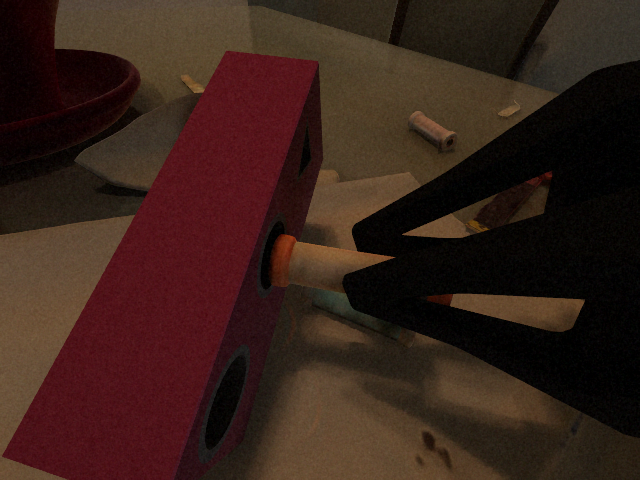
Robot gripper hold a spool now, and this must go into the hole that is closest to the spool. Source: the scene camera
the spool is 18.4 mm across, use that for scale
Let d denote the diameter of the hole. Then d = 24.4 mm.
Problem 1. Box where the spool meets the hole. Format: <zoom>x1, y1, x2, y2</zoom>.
<zoom>250, 190, 400, 340</zoom>
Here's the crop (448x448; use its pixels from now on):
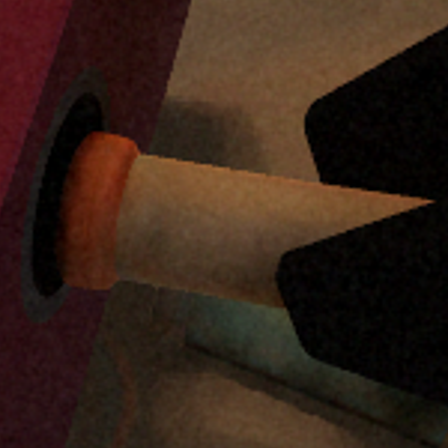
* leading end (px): x=76, y=207
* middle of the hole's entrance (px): x=71, y=194
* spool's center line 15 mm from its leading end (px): x=199, y=227
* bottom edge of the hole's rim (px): x=47, y=297
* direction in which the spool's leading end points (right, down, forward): [-0.98, -0.15, 0.13]
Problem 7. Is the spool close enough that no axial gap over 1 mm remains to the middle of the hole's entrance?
yes
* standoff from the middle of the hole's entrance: 0.6 mm
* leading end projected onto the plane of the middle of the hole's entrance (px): x=72, y=206
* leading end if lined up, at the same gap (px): x=75, y=195
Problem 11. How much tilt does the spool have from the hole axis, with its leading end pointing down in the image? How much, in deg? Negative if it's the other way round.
2.4
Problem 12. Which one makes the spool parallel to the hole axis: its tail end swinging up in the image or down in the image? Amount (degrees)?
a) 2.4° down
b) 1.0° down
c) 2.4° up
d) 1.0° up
a
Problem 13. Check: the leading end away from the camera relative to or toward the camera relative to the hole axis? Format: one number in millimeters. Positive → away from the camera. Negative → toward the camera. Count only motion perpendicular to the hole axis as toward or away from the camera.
1.6
